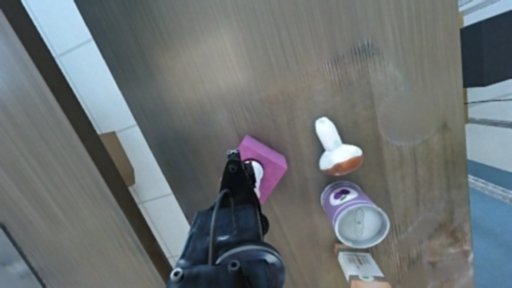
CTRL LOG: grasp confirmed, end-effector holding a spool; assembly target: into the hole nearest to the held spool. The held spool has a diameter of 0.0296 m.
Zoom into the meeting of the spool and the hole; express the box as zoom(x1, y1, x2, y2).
zoom(210, 120, 310, 220)
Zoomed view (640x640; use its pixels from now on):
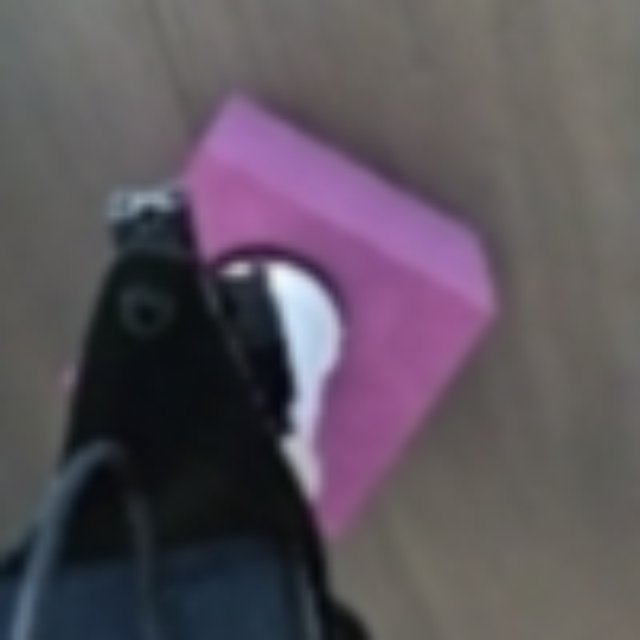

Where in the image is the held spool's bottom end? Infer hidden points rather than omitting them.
x=265, y=329

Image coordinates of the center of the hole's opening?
x=263, y=322

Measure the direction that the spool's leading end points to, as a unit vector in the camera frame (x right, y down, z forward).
[0.11, -0.32, 0.94]

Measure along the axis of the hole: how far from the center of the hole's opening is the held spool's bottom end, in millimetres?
Hard to tell from this far: about 0 to 21 mm. A closer look would settle it.

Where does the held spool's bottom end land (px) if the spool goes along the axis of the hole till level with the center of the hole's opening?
x=267, y=323
